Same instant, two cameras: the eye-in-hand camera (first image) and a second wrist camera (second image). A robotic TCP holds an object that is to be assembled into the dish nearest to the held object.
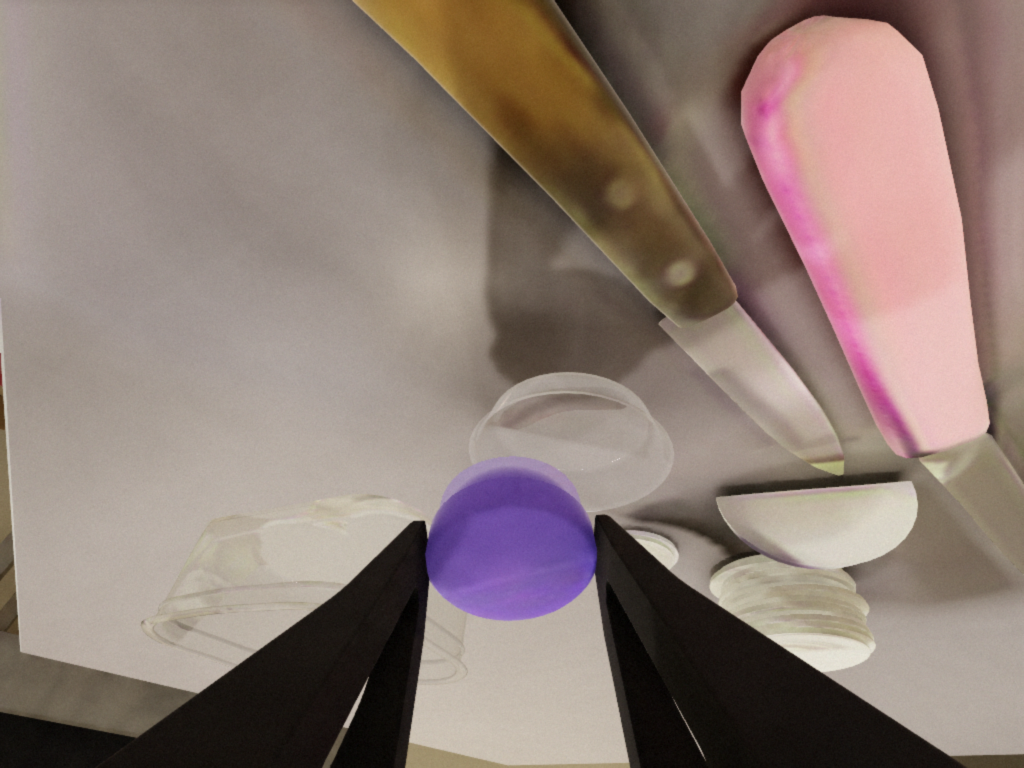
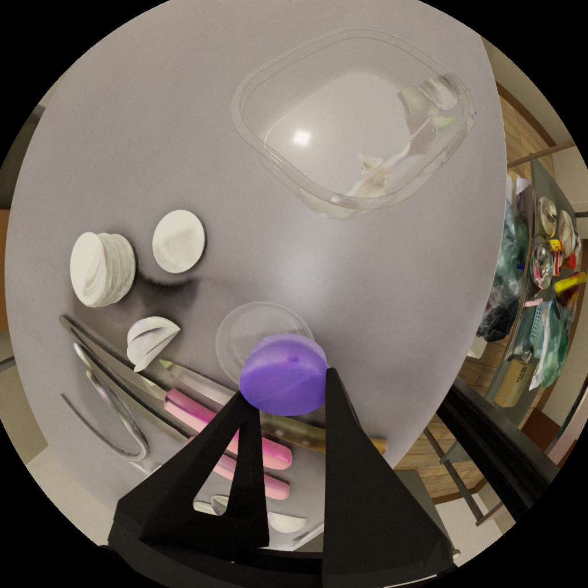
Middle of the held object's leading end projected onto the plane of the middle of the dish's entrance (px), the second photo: (289, 347)
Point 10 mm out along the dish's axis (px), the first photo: (567, 488)
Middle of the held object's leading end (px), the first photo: (510, 512)
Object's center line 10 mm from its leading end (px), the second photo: (286, 378)
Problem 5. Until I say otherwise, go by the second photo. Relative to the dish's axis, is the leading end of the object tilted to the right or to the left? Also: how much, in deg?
5 degrees left
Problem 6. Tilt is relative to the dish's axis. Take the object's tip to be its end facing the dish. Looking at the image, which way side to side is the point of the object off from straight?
Left
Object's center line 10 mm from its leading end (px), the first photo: (511, 540)
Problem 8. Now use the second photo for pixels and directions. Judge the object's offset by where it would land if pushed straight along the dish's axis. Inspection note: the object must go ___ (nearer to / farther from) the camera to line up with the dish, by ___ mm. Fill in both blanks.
Farther from, 7 mm
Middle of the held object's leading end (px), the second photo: (287, 363)
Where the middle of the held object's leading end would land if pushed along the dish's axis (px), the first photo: (517, 450)
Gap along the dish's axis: 20 mm
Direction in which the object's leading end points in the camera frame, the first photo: [-0.02, -0.47, 0.88]
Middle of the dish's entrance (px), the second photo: (264, 351)
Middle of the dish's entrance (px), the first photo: (568, 459)
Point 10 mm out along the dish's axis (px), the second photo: (261, 359)
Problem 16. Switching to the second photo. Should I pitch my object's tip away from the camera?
Yes.
